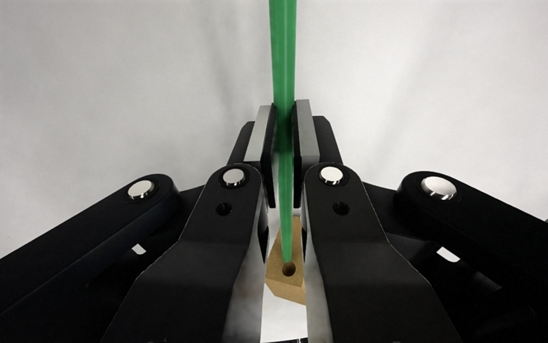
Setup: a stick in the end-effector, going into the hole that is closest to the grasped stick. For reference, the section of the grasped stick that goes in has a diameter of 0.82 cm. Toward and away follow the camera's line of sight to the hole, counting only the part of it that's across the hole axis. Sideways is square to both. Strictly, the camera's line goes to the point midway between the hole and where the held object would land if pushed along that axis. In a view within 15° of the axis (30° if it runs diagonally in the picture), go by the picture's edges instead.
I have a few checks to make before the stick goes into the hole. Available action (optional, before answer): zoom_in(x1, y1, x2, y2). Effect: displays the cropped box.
zoom_in(240, 210, 340, 310)
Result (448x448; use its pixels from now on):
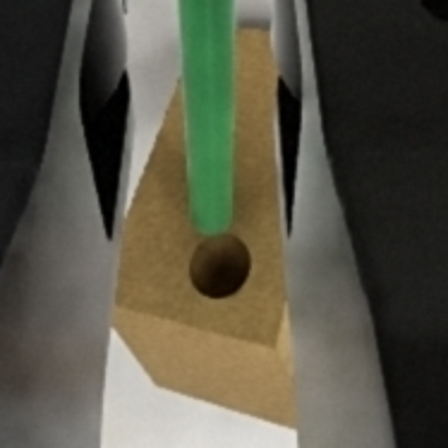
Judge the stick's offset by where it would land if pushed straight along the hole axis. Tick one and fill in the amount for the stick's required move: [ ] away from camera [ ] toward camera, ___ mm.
Toward camera, 7 mm
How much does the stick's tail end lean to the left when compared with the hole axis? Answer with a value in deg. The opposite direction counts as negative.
-11
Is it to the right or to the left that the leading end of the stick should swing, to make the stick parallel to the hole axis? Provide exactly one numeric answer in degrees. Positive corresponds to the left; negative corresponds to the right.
-11
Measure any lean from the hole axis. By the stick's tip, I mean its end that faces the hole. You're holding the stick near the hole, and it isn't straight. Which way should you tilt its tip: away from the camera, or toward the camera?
toward
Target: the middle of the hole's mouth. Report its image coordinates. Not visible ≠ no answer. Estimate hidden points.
[219, 265]
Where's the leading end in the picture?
[211, 213]
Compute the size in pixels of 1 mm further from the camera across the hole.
5.2
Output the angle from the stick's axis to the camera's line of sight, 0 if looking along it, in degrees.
24
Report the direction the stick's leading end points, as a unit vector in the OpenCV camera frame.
[0.05, 0.74, 0.67]
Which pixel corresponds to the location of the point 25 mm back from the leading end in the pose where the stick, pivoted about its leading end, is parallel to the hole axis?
[172, 137]
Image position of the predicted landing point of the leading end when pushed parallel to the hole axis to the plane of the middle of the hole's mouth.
[217, 226]
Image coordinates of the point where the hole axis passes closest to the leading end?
[213, 252]
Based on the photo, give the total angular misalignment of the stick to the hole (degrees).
16
